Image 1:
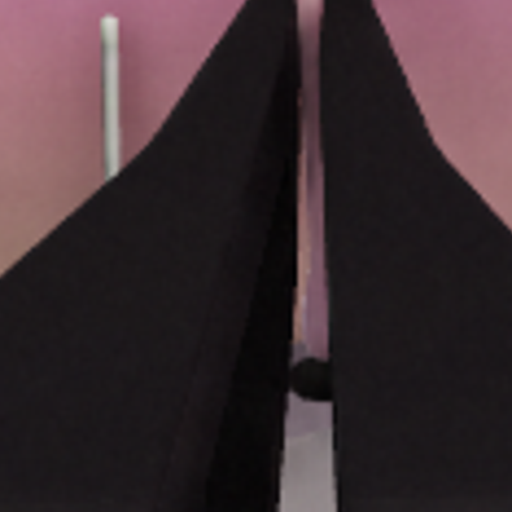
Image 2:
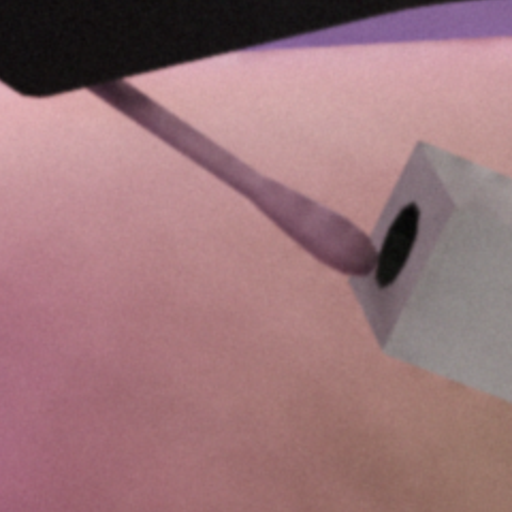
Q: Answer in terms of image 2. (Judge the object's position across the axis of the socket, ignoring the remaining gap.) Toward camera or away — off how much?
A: 2 mm away from the camera.

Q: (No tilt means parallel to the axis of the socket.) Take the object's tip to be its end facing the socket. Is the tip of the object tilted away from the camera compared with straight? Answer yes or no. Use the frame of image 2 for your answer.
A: yes

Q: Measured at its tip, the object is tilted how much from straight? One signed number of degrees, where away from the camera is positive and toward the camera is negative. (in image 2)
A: +10°

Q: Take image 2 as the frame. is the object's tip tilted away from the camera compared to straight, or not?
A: yes

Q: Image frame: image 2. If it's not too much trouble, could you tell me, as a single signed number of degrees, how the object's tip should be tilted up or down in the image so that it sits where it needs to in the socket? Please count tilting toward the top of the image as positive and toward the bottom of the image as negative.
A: +12°

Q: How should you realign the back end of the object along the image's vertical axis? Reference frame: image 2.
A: Tilt it down

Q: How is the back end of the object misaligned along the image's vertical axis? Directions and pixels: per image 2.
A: Tilted up

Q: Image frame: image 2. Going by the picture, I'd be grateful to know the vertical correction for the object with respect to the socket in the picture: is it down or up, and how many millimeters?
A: Up, 2 mm

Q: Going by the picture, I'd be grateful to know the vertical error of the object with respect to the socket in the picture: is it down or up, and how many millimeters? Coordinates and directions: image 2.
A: Down, 2 mm
